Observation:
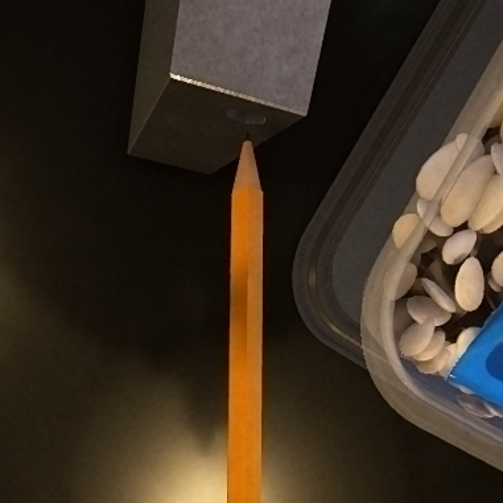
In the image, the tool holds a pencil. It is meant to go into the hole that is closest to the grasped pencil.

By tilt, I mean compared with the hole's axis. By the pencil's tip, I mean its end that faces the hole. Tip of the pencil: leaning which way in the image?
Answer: Left
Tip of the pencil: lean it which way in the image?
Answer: Right
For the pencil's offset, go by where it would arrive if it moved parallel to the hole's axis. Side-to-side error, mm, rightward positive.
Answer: 1 mm
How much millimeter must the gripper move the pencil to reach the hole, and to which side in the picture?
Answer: 1 mm to the left
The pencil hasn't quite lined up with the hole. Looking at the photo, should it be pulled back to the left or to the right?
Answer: It should be pulled back to the left.
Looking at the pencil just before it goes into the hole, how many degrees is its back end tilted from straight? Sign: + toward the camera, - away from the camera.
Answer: +24.3°
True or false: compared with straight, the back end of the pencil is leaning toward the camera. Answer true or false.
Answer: true
